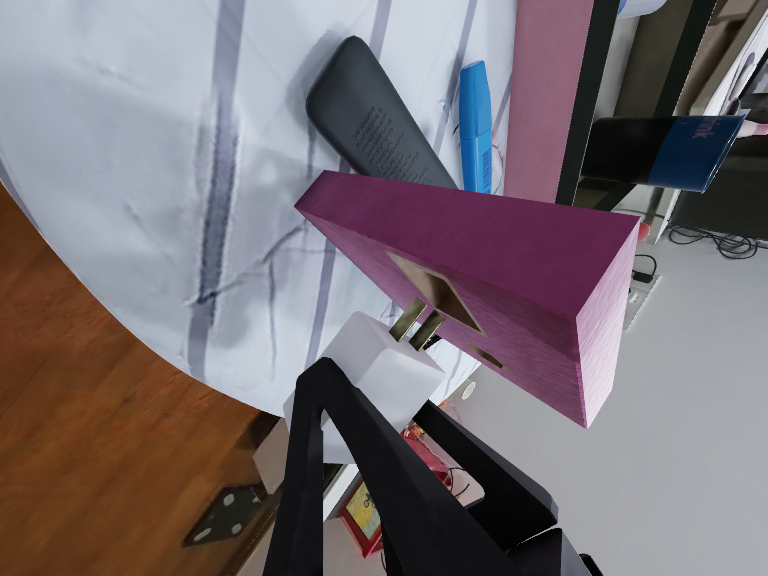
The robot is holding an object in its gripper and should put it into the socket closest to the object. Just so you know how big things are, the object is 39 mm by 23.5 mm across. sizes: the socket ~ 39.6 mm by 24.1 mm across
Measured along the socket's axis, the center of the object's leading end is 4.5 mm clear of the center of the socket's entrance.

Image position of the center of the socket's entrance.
(439, 297)
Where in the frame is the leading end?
(431, 307)
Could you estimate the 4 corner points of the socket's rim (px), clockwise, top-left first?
(391, 256), (444, 280), (482, 333), (435, 307)
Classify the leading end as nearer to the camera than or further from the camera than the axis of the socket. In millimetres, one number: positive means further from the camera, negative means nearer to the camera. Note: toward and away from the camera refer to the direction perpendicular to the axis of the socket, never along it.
2
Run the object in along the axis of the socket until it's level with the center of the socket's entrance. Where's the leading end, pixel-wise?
(438, 298)
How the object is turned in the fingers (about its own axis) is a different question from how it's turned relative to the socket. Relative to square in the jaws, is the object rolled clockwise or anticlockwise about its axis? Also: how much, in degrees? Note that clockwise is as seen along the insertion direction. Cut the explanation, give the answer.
14 degrees anticlockwise
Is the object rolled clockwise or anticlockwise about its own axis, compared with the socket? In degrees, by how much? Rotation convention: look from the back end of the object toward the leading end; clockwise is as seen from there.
5 degrees anticlockwise
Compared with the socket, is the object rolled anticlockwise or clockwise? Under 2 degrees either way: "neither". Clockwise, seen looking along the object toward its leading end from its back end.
Anticlockwise
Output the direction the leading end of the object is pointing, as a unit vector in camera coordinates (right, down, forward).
[0.61, -0.79, -0.09]
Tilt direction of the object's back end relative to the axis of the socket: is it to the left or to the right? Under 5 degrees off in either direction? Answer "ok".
ok
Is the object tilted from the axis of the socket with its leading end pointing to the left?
No
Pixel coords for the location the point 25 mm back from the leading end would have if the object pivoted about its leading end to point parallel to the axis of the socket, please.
(391, 362)
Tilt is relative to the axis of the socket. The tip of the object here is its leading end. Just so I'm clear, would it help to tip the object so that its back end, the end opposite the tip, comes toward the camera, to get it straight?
Yes
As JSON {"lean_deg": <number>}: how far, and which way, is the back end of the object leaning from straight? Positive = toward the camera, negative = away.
{"lean_deg": -12}
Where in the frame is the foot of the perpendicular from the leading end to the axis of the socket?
(432, 306)
